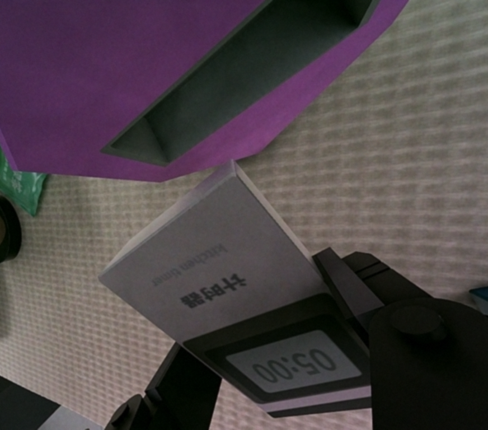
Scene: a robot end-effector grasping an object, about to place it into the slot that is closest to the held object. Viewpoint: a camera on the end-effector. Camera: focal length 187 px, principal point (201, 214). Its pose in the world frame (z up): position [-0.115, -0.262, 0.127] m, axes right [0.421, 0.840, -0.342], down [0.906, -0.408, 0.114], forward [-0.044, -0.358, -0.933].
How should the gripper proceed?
Tilt the object's back end 12° to the left and 19° nearer to the camera, pivoting on its leading end. Shift the object 33.4 mm to the right and 15.0 mm nearer to the camera. Then push it straight in.
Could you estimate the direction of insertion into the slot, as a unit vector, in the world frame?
[-1.00, -0.04, 0.00]
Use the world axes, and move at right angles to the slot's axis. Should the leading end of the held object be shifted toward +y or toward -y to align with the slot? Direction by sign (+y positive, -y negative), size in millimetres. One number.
36.1
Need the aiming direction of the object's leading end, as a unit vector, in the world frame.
[-0.92, -0.16, 0.36]
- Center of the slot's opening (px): (237, 85)
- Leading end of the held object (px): (163, 217)
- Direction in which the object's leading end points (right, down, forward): [-0.64, -0.73, -0.24]
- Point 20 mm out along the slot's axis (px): (280, 162)
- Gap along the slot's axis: 16.7 mm
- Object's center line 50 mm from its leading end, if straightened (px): (237, 364)
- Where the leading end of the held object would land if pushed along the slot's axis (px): (140, 171)
